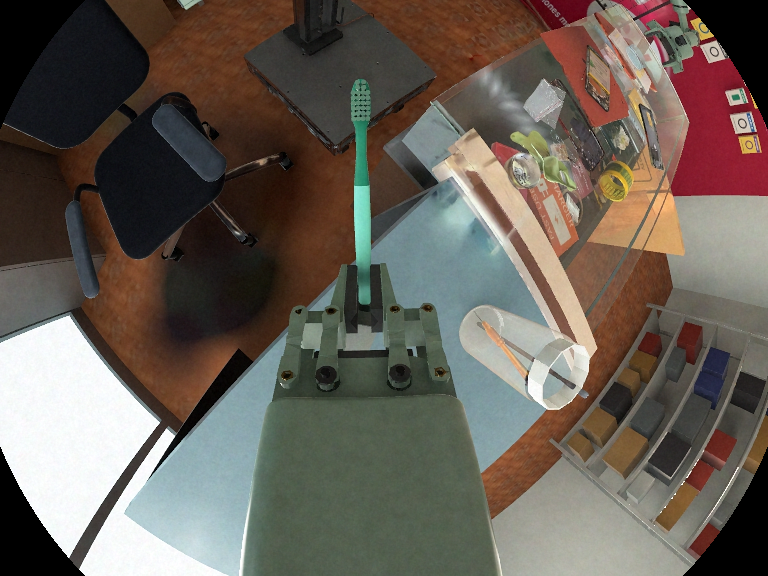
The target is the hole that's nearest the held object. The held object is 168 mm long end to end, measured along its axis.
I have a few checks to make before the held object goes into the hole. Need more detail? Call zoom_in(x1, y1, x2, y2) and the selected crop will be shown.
zoom_in(320, 250, 420, 350)
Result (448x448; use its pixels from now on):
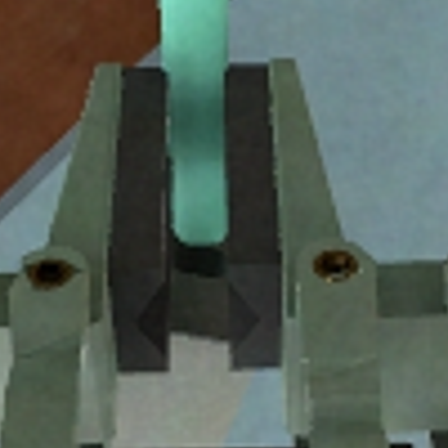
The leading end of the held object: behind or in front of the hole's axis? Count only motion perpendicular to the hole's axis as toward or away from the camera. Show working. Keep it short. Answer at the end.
Leading end at x=202, y=241, hole at x=191, y=257
Gap along the axis ≈ 1.0 mm
Pushed straight in, it lands at x=200, y=245
Its miss has a component of 14.5 px away from the viewer
Scale that way ≈ 3.26 px/mm
Offset = 14.5 / 3.26 = 4.4 mm
Answer: Behind
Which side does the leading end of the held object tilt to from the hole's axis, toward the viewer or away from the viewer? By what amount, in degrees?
Away, 5°
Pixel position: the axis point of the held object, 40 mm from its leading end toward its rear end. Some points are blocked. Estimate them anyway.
x=196, y=54
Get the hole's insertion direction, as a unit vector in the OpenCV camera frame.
[-0.32, 0.79, 0.53]
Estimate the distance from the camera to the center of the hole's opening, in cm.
23.4 cm
